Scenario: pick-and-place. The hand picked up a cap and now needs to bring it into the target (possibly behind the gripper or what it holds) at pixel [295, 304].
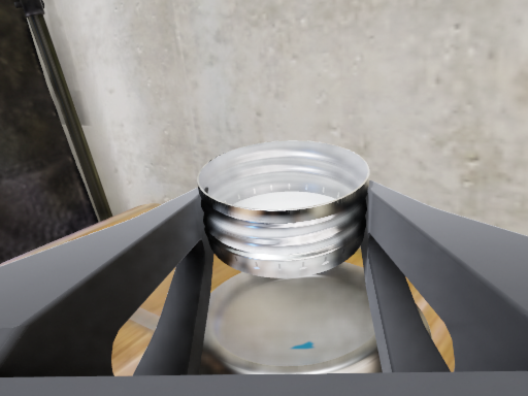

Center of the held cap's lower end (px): [285, 233]
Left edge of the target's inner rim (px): [209, 313]
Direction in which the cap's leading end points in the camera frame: [0.07, 0.89, 0.45]
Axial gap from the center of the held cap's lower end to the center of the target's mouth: 19.8 mm
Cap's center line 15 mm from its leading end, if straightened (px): [278, 175]
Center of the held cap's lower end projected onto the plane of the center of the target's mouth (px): [294, 303]
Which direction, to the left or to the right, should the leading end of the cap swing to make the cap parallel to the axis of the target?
Right
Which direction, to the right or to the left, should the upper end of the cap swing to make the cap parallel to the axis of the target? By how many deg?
Left, 3°
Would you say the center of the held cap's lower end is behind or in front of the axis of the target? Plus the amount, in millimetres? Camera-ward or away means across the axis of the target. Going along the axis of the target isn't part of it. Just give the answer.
Behind, 0.4 mm
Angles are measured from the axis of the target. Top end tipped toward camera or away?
toward
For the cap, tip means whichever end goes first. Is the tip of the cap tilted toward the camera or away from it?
away
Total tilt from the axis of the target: 8°
